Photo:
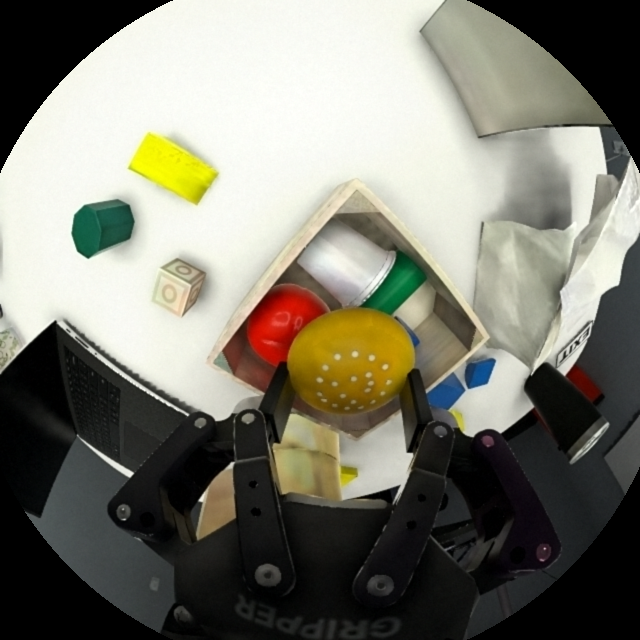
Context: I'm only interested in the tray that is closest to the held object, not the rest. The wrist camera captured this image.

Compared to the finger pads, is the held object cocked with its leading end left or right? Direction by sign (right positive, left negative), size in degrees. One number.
-10

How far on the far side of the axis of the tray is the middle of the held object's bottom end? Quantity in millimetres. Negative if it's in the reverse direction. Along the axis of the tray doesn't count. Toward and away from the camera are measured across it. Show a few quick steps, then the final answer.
Leading end at [350, 359], tray at [359, 353]
Gap along the axis ≈ 7.4 mm
Pushed straight in, it lands at [348, 351]
Its miss has a component of 4.8 px to the near side
Scale that way ≈ 1.42 px/mm
Offset = 4.8 / 1.42 = 3.4 mm
Final answer: -3.4

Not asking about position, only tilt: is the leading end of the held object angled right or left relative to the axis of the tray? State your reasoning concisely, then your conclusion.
Leading end at [350, 359]
20 mm back along its center line: [356, 387]
If it were straight, that would be at [356, 385]
The difference has a component of 1.2 px left
At about 2.14 px/mm, that's 1.2 / 2.14 = 0.6 mm
Its tail end leans asin(0.6 / 20) = 2° that way, so its leading end points right
Final answer: Right

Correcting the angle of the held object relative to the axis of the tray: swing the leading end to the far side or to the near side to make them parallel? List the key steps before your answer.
Leading end at [350, 359]
20 mm back along its center line: [356, 387]
If it were straight, that would be at [356, 385]
The difference has a component of 2.1 px to the far side
At about 1.48 px/mm, that's 2.1 / 1.48 = 1.4 mm
Its tail end leans asin(1.4 / 20) = 4° that way, so its leading end points to the near side
Final answer: Far side
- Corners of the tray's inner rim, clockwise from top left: [356, 188], [484, 338], [356, 438], [213, 362]
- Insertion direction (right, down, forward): [-0.04, -0.48, 0.88]
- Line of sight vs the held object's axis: 43 deg
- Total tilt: 4 deg
